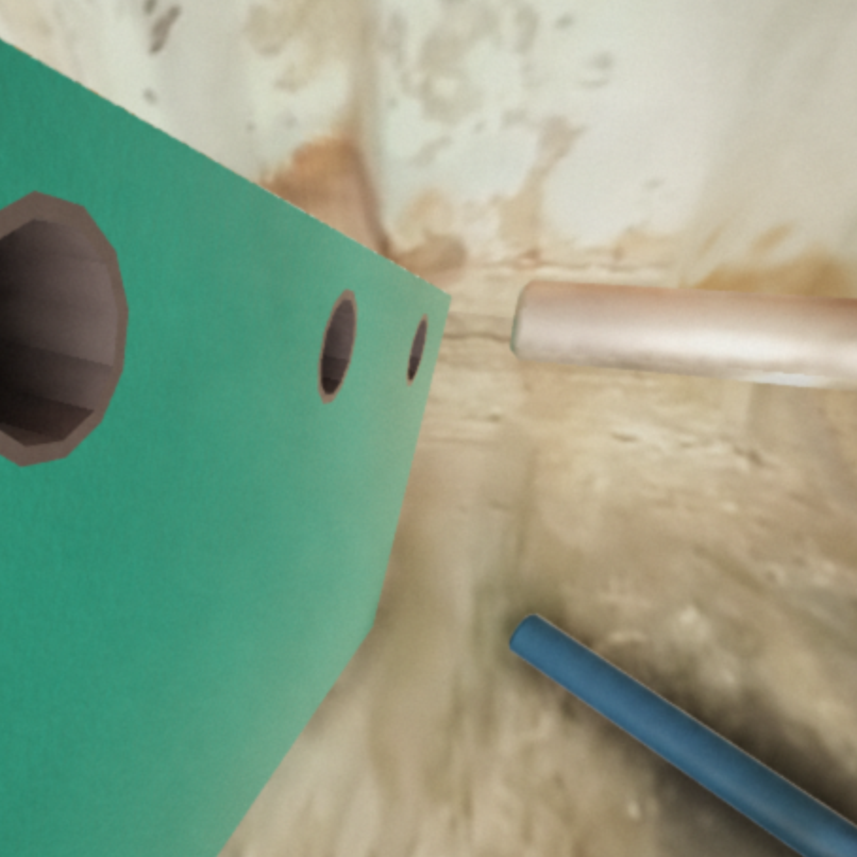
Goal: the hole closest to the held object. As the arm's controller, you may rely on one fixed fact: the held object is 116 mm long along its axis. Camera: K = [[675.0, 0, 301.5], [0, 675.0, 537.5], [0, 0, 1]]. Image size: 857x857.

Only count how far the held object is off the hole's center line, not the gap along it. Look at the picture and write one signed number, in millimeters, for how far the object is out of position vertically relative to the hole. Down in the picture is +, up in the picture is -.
-8.0 mm
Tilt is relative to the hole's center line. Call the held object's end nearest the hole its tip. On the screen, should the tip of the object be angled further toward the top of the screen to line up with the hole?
Yes
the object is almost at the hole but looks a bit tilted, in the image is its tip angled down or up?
its tip is angled down.
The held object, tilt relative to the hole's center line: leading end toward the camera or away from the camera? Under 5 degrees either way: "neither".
neither
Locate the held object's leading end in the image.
[515, 320]
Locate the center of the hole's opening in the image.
[338, 348]
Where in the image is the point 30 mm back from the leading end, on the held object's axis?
[780, 340]
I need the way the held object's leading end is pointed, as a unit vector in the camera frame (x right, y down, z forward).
[-0.93, -0.18, 0.31]
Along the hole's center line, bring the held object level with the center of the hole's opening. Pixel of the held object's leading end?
[350, 289]
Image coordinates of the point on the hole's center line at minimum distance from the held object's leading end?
[498, 381]
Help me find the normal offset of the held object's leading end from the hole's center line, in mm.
8.0 mm
